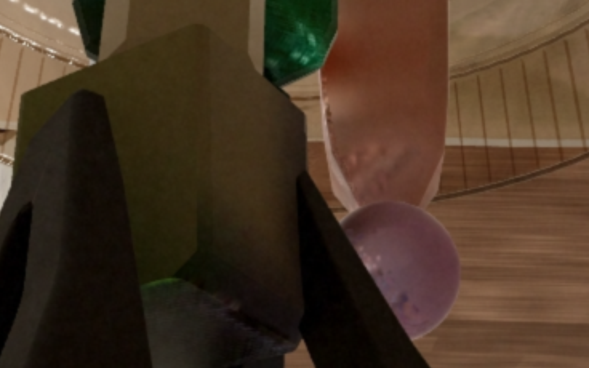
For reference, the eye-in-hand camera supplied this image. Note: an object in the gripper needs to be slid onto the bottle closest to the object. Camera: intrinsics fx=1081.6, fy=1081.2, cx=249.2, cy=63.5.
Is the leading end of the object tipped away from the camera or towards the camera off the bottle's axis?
Away
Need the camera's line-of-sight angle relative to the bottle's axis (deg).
59
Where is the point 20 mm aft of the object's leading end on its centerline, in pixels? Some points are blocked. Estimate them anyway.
[159, 238]
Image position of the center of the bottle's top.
[180, 76]
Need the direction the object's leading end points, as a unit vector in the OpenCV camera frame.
[-0.01, -0.81, 0.58]
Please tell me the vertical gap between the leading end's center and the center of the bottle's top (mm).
5.3
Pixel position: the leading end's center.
[165, 108]
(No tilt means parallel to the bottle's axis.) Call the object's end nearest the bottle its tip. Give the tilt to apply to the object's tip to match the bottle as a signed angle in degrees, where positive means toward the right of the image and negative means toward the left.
+2°
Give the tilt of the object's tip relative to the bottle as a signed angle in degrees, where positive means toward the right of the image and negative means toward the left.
-2°
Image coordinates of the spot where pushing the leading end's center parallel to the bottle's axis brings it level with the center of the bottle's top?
[168, 75]
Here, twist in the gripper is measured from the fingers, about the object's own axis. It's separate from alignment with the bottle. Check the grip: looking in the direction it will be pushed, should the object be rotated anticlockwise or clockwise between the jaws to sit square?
It should be rotated anticlockwise between the jaws.
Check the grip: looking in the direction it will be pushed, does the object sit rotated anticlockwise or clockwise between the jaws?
It sits rotated clockwise between the jaws.
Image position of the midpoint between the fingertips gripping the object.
[170, 145]
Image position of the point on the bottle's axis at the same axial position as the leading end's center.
[178, 109]
